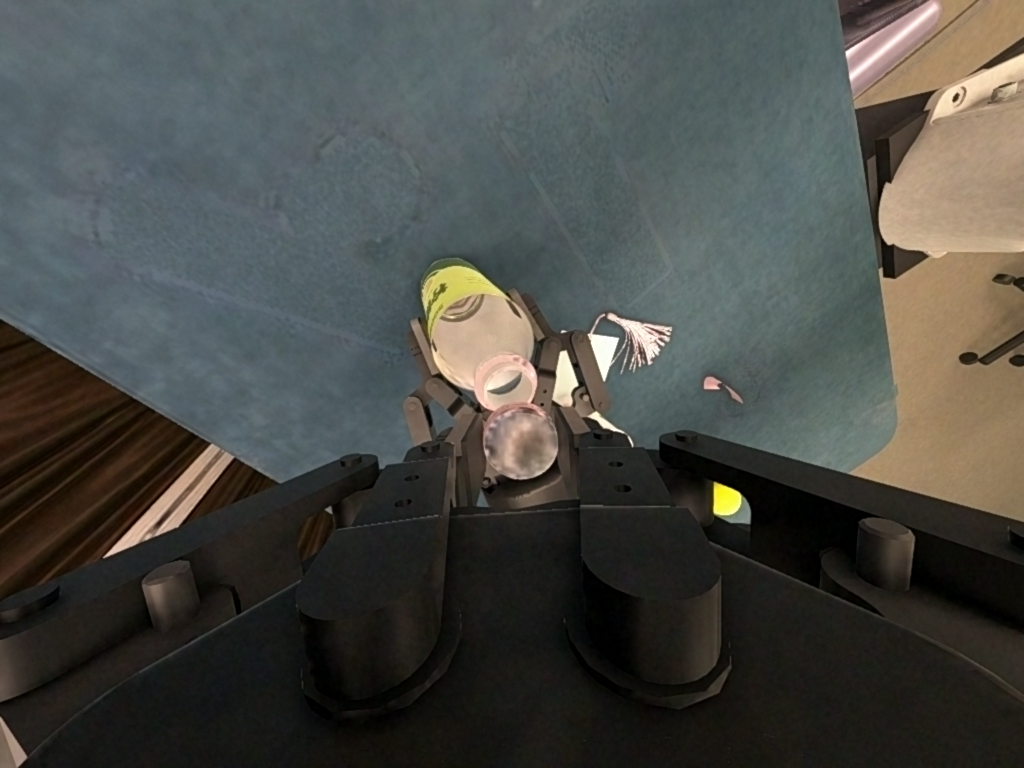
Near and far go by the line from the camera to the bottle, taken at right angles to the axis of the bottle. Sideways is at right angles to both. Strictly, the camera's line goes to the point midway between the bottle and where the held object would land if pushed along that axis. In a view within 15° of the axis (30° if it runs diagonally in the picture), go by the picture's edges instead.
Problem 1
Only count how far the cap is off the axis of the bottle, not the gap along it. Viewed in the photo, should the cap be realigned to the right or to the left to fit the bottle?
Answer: Right
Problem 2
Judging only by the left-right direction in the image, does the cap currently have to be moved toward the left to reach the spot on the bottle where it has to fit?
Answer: No
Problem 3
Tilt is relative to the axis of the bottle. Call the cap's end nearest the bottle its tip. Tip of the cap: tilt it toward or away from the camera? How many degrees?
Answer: Toward, 19°
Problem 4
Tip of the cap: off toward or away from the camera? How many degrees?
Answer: Away, 19°
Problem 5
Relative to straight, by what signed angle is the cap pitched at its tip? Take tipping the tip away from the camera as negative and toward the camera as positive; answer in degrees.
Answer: -19°
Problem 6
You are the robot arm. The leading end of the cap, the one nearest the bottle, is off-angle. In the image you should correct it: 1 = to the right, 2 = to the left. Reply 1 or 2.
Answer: 2
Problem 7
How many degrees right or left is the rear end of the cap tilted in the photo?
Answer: 7° left.
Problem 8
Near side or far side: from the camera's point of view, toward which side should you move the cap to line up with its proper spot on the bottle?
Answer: Near side
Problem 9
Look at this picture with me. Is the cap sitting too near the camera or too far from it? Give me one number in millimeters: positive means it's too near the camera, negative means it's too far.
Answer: -2 mm
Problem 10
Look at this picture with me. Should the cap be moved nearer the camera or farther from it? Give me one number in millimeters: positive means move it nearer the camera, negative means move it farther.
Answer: +2 mm
